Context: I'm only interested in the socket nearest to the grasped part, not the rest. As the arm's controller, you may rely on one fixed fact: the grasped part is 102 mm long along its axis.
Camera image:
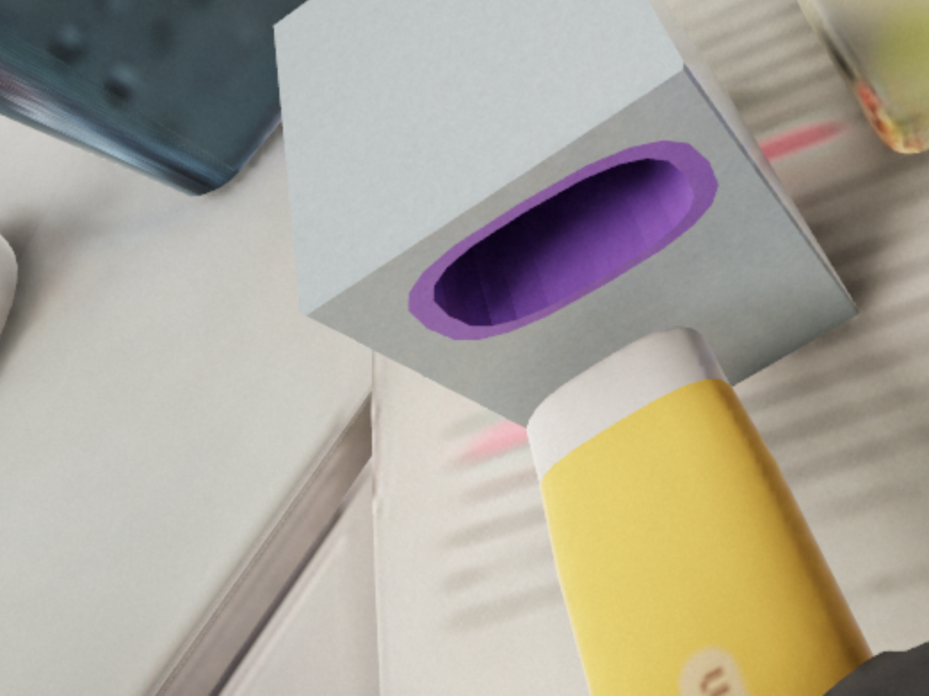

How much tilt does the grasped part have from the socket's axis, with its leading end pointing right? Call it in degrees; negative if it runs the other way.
-1
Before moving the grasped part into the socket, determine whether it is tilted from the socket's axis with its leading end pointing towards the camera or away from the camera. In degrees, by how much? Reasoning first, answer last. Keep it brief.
If it were straight, the grasped part would be seen about 61° from end-on
It's seen about 57° from end-on
Its tail end leans 61 - 57 = 4° towards the camera, so its leading end points away from the camera
Answer: Away, 4 deg
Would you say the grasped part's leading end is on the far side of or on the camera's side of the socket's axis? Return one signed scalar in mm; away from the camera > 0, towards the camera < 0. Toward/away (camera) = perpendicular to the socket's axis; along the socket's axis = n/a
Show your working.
Leading end at [614, 378], socket at [564, 247]
Gap along the axis ≈ 7.6 mm
Pushed straight in, it lands at [597, 330]
Its miss has a component of 88.9 px away from the camera
Scale that way ≈ 4.6 px/mm
Offset = 88.9 / 4.6 = 19.3 mm
Answer: 19.3
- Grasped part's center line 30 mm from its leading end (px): [701, 607]
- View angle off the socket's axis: 52 deg
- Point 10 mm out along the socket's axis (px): [589, 315]
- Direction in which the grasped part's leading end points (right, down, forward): [-0.31, -0.64, 0.70]
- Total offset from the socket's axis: 19.3 mm
